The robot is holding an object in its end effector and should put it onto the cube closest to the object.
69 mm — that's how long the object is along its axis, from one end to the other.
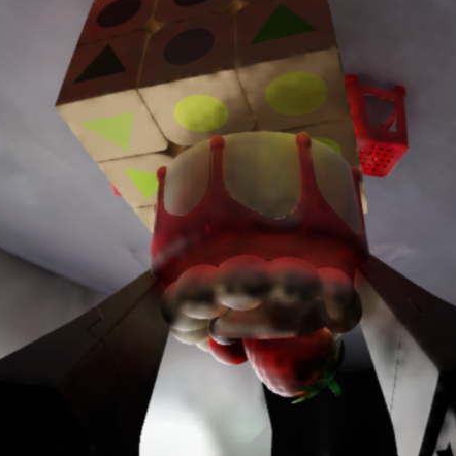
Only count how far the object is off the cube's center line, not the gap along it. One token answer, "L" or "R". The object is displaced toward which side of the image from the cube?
R

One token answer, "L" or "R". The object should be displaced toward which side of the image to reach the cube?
L

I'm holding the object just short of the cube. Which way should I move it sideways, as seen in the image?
Left.
